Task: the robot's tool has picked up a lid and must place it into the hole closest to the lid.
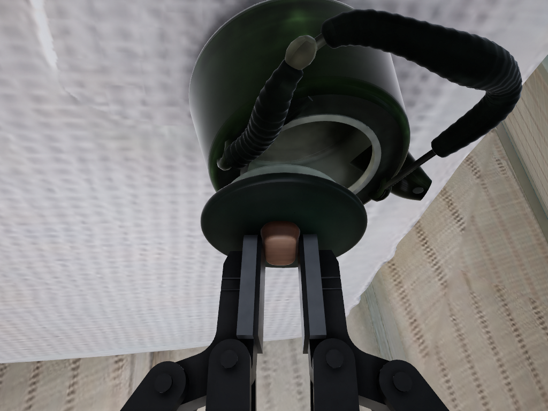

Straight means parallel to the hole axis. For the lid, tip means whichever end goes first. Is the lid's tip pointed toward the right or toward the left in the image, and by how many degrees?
Toward the right, 9°
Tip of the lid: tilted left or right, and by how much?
Right by 9°
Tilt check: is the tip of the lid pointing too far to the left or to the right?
right
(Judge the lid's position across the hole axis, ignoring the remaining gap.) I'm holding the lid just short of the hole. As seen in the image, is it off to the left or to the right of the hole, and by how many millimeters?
To the left, 14 mm
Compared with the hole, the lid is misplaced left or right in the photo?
Left
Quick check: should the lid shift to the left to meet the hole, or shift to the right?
It should shift to the right.
